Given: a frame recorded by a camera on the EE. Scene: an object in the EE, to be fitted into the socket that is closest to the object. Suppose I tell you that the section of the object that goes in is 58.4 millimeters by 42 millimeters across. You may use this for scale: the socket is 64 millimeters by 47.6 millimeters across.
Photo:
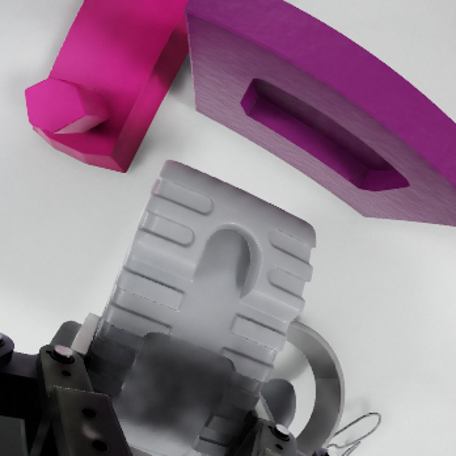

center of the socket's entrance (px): (320, 140)
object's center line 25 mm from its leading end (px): (212, 254)
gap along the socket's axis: 32 mm
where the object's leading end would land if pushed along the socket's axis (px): (282, 116)

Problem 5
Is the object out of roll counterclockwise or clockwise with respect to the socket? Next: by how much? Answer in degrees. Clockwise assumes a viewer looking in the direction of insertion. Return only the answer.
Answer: 7.1° clockwise

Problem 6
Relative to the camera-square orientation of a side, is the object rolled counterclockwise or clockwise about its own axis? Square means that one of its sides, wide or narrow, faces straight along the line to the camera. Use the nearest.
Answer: clockwise

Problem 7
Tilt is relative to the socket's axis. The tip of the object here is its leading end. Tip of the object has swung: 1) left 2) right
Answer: 1

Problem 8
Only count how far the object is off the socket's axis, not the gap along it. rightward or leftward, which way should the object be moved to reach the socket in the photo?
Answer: rightward

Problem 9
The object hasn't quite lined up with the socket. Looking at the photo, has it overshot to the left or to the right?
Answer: It has overshot to the left.
